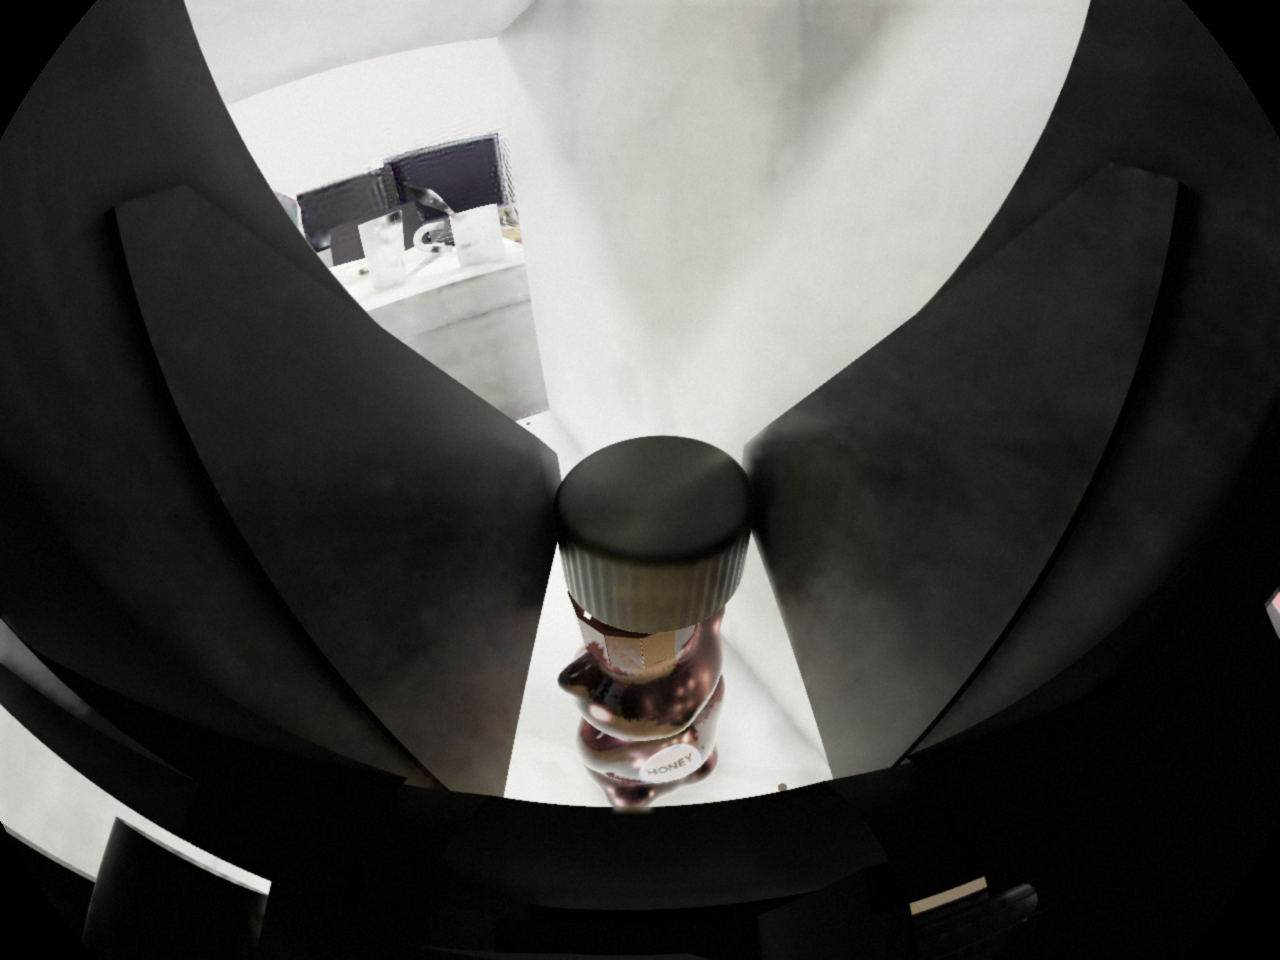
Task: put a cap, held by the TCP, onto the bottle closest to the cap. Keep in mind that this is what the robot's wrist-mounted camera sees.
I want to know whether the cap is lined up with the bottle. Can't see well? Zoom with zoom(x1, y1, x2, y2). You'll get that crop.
zoom(440, 380, 890, 830)
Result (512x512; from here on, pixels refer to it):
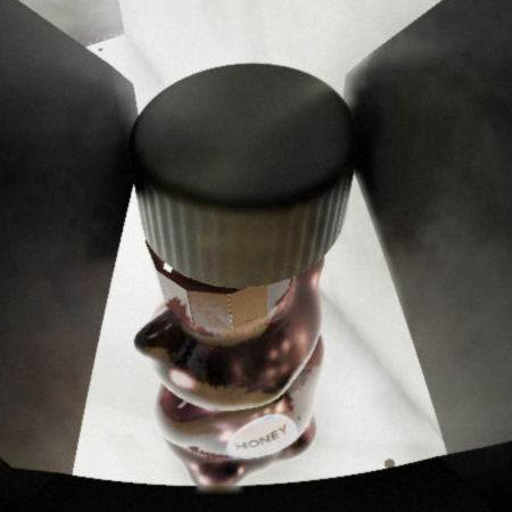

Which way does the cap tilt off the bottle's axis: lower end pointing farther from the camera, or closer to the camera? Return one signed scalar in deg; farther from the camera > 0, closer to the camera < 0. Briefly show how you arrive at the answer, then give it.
If it were straight, the cap would be seen about 42° from end-on
It's seen about 40° from end-on
Its tail end leans 42 - 40 = 2° closer to the camera, so its lower end points farther from the camera
Final answer: 2

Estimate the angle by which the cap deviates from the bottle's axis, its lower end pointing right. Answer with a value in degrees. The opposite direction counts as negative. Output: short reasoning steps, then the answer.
Lower end at (243, 201)
20 mm back along its center line: (241, 121)
If it were straight, that would be at (238, 119)
The difference has a component of 2.5 px right
At about 6.22 px/mm, that's 2.5 / 6.22 = 0.4 mm
Its tail end leans asin(0.4 / 20) = 1° that way, so its lower end points left
Final answer: -1

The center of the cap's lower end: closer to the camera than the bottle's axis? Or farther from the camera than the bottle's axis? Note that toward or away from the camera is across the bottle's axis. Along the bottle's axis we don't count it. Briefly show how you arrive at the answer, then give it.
Lower end at (243, 201), bottle at (219, 232)
Gap along the axis ≈ 22.4 mm
Pushed straight on, it lands at (247, 270)
Its miss has a component of 40.6 px closer to the camera
Scale that way ≈ 3.6 px/mm
Offset = 40.6 / 3.6 = 11.3 mm
Final answer: closer

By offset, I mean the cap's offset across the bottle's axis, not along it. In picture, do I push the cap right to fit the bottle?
No
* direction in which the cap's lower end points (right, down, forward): [0.03, 0.76, 0.65]
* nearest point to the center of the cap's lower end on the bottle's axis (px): (211, 162)
